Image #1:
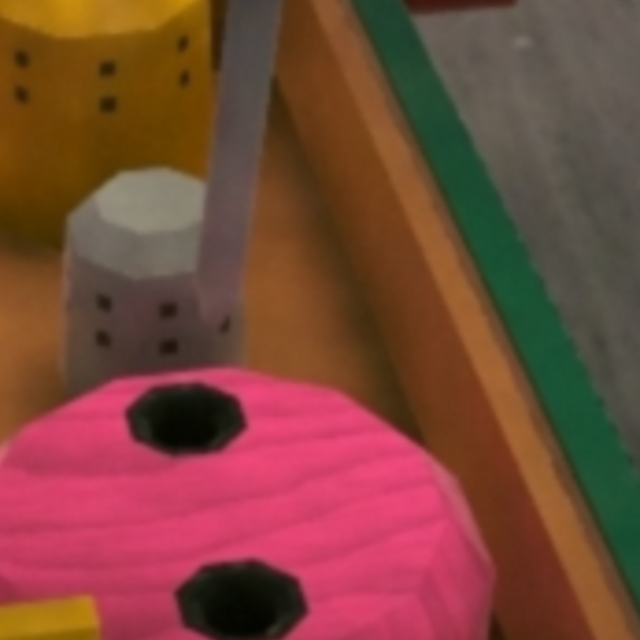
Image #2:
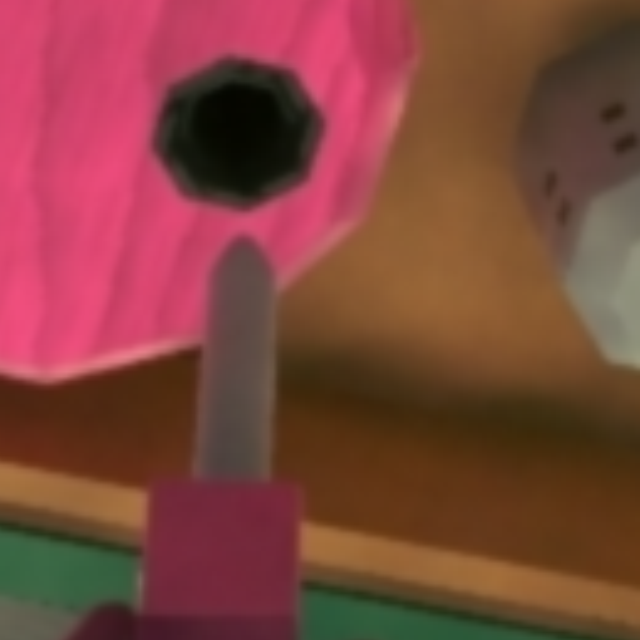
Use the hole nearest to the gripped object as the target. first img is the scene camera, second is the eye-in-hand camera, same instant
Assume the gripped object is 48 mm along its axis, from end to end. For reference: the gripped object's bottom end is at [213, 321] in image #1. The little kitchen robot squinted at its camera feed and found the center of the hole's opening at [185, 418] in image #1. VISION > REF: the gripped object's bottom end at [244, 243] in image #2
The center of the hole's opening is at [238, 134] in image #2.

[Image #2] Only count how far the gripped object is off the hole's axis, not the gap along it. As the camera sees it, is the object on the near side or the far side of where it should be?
the far side
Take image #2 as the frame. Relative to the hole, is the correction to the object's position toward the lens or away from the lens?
Toward the lens
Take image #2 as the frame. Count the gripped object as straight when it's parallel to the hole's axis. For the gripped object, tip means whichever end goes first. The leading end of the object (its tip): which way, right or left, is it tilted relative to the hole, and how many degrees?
Right, 6°
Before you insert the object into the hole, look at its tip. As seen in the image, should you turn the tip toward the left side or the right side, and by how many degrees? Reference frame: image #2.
The left side, 6 degrees
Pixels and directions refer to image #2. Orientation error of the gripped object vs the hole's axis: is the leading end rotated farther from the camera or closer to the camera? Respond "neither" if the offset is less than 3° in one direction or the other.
neither
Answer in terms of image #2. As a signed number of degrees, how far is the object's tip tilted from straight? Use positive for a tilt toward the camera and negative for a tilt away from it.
+2°
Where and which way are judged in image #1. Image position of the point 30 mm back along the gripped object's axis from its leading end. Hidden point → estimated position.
[254, 10]
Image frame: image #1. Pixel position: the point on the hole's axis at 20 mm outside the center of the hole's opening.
[187, 220]
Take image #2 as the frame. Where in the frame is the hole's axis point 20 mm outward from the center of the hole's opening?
[261, 298]
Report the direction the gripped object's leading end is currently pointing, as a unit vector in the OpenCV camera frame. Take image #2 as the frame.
[-0.02, -0.44, 0.90]
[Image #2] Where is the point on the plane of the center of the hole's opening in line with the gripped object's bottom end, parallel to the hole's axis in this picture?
[234, 169]
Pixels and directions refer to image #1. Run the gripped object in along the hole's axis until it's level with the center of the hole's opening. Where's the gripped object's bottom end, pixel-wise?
[211, 412]
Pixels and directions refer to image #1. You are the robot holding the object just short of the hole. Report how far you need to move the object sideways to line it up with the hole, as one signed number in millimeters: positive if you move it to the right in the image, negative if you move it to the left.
-2.2 mm
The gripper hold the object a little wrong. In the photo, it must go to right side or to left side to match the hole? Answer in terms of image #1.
Left side
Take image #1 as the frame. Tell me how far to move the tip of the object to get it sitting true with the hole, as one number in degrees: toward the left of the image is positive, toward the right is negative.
-5°
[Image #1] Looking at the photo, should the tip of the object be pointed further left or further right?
It should be pointed further right.
